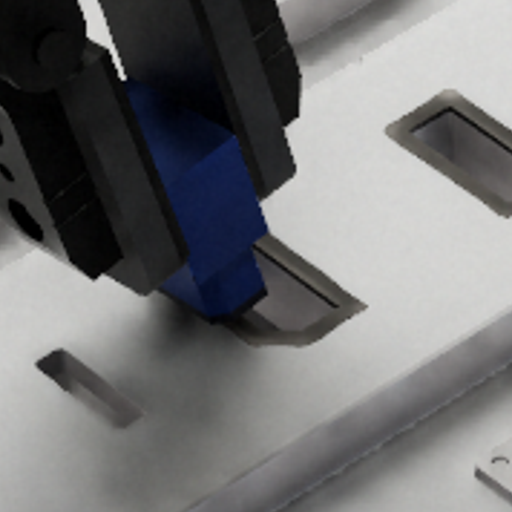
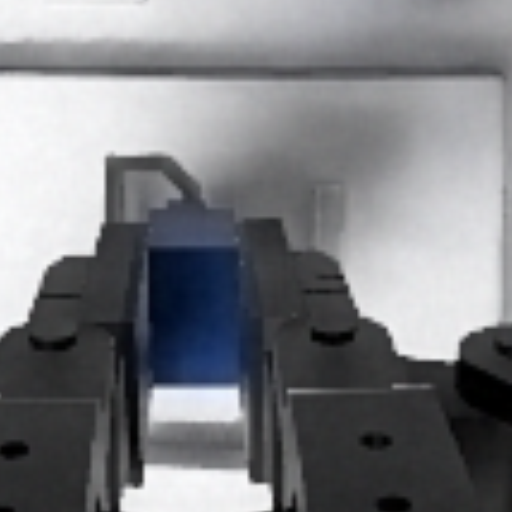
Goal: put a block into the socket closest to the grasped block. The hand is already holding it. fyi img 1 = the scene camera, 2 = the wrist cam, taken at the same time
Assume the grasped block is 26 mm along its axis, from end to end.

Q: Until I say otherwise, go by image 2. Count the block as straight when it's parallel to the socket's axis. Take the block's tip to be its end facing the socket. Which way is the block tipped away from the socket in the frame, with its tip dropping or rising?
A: rising
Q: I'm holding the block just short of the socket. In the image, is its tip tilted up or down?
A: Up
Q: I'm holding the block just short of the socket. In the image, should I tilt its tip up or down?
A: Down
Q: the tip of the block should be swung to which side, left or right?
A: right
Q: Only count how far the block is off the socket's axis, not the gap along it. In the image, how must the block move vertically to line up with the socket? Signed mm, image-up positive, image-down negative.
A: +2.5 mm
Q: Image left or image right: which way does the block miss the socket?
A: Image right
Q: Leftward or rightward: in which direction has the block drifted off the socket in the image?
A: Rightward
